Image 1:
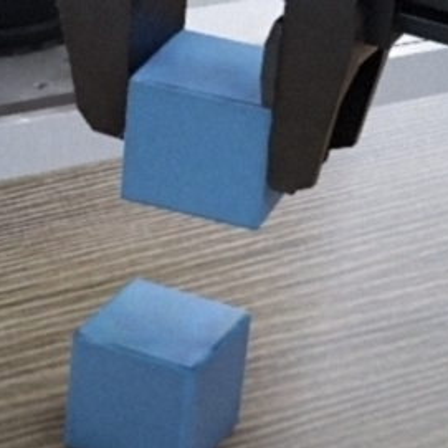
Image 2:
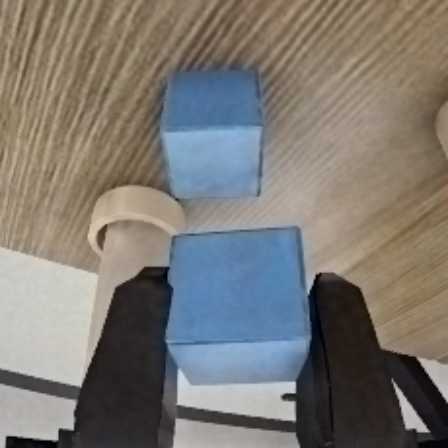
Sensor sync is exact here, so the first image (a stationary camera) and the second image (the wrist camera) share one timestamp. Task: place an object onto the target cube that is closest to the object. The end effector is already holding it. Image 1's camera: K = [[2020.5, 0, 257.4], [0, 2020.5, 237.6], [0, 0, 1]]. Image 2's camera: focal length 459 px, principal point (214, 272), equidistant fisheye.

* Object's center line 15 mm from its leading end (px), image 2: (241, 318)
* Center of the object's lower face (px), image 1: (211, 186)
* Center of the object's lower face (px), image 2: (240, 263)
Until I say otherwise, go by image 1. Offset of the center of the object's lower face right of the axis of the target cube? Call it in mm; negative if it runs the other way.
+6.9
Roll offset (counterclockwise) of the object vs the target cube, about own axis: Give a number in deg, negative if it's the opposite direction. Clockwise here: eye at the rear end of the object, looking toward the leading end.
+5
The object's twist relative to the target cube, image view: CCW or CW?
CCW
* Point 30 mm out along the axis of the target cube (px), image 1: (176, 196)
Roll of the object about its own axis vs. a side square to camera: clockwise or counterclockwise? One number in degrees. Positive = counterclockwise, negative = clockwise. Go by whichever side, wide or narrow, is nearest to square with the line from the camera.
-16
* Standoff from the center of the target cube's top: 34.2 mm
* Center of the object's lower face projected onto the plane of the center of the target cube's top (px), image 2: (239, 165)
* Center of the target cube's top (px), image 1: (163, 321)
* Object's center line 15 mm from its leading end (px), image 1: (218, 120)
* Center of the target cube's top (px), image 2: (214, 166)
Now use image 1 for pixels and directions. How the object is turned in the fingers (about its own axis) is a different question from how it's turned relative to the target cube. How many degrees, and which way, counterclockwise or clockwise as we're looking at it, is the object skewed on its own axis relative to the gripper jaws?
7 degrees counterclockwise
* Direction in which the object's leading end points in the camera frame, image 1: [-0.11, 0.88, 0.47]
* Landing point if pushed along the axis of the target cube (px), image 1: (195, 331)
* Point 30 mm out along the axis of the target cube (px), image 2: (211, 250)
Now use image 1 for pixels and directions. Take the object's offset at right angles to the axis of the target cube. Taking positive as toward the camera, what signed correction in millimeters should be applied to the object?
-2.5 mm
